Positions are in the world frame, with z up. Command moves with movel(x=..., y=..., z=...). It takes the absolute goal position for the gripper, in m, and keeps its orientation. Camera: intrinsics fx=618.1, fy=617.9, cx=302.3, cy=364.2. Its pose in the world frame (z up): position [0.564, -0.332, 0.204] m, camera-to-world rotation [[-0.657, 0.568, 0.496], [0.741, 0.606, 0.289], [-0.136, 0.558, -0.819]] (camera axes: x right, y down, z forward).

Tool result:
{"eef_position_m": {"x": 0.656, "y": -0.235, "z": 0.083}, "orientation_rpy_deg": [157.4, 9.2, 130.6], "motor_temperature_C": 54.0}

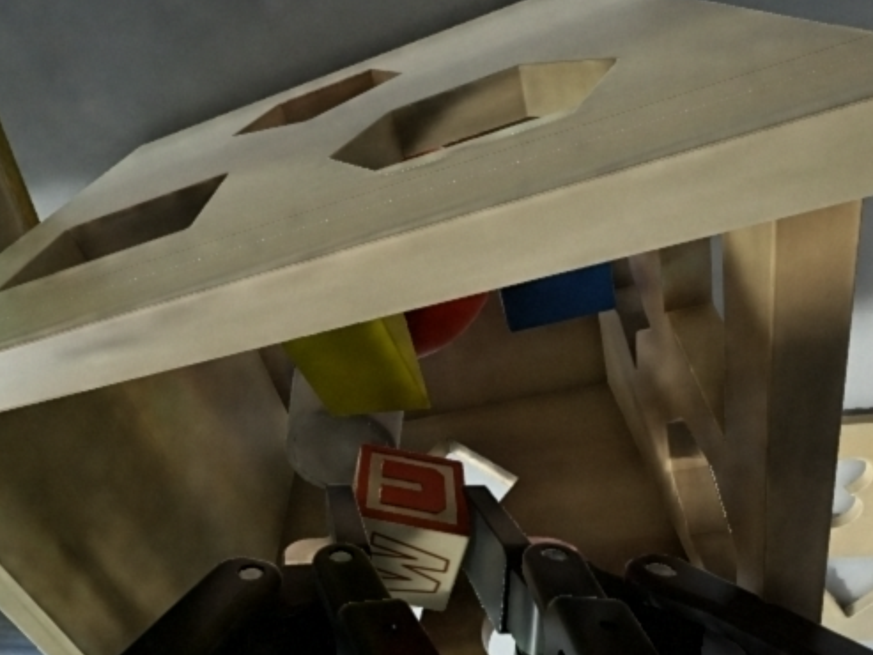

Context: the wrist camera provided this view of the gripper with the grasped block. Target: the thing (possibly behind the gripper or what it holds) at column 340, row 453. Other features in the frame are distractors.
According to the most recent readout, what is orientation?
[157.4, 9.2, 130.6]
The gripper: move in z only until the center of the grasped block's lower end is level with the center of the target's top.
movel(x=0.656, y=-0.235, z=0.067)
